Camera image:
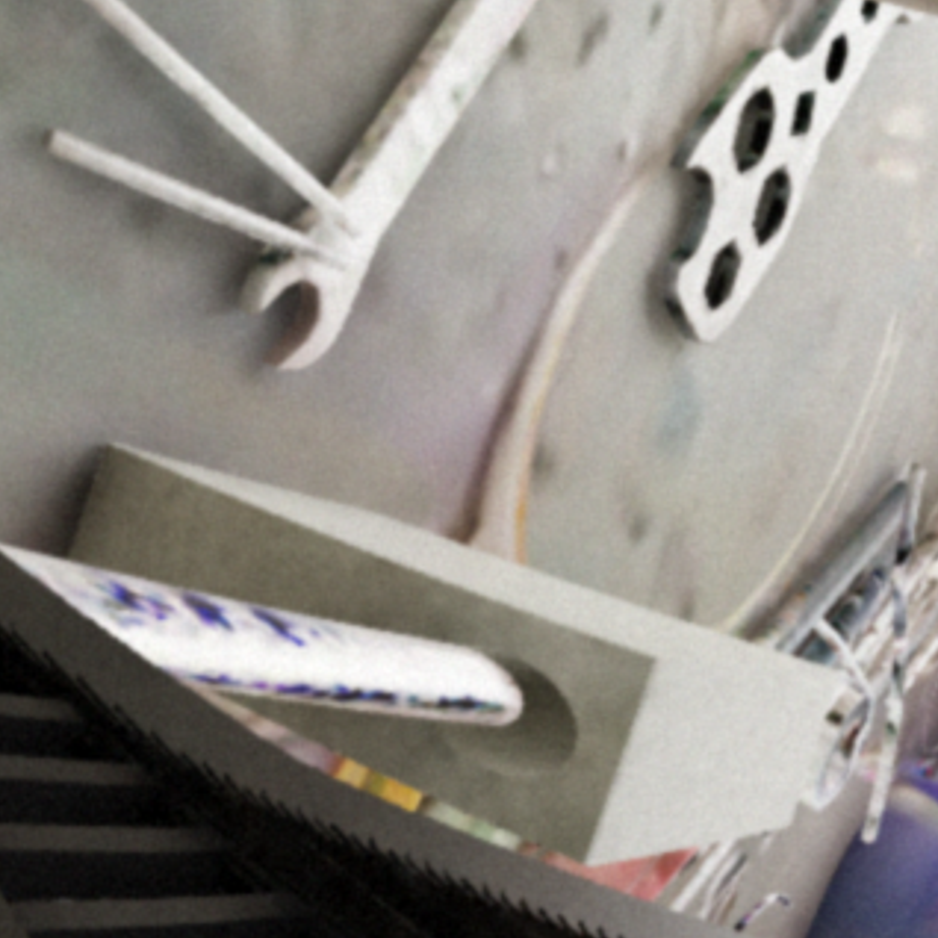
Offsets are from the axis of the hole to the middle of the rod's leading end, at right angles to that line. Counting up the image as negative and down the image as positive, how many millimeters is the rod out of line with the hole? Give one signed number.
-2.4 mm

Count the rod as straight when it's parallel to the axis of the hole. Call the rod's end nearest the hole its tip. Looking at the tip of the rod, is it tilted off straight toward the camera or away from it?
Toward

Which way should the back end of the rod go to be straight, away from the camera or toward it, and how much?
Toward the camera, 5.3 degrees.

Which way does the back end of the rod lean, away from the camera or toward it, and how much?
Away from the camera, 5.3 degrees.

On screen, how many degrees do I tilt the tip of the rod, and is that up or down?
2.7°, up
